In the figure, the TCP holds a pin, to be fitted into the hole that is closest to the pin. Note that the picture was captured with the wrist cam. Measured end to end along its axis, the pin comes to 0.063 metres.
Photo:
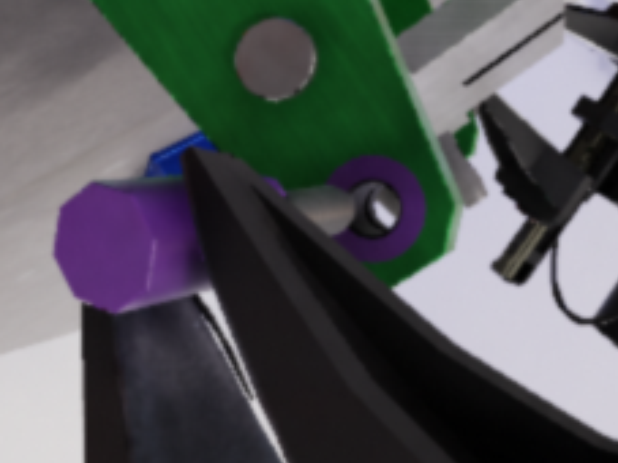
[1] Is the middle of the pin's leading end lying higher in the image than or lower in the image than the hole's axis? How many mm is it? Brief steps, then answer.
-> Leading end at [339, 208], hole at [372, 208]
Gap along the axis ≈ 4.3 mm
Pushed straight in, it lands at [345, 207]
Its miss has a component of 1.1 px toward the top of the picture
Scale that way ≈ 5.97 px/mm
Offset = 1.1 / 5.97 = 0.2 mm
=> higher, 0.2 mm
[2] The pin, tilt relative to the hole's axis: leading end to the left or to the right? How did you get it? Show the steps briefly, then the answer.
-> Leading end at [339, 208]
50 mm back along its center line: [166, 237]
If it were straight, that would be at [243, 213]
The difference has a component of 79.8 px to the left
At about 7.87 px/mm, that's 79.8 / 7.87 = 10.1 mm
Its tail end leans asin(10.1 / 50) = 12° that way, so its leading end points to the right
=> right
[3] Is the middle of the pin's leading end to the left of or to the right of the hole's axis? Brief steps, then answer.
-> Leading end at [339, 208], hole at [372, 208]
Gap along the axis ≈ 4.3 mm
Pushed straight in, it lands at [345, 207]
Its miss has a component of 26.5 px to the left
Scale that way ≈ 5.9 px/mm
Offset = 26.5 / 5.9 = 4.5 mm
=> left
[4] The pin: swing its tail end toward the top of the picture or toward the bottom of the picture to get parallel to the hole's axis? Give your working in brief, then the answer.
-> Leading end at [339, 208]
50 mm back along its center line: [166, 237]
If it were straight, that would be at [243, 213]
The difference has a component of 27.3 px toward the bottom of the picture
At about 8.31 px/mm, that's 27.3 / 8.31 = 3.3 mm
Its tail end leans asin(3.3 / 50) = 4° that way, so its leading end points toward the top of the picture
=> up
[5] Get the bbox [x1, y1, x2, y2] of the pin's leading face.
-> [321, 188, 358, 228]
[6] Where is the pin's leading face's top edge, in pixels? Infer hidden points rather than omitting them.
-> [339, 188]
